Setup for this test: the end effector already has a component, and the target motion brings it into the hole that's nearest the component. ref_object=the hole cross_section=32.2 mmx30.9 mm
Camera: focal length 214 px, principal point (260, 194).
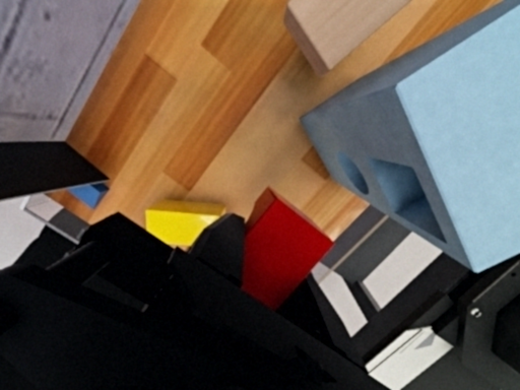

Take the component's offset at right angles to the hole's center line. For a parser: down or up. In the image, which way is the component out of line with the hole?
up

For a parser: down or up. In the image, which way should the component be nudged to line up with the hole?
down

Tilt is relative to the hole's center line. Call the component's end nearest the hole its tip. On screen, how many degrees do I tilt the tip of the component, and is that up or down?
19°, down
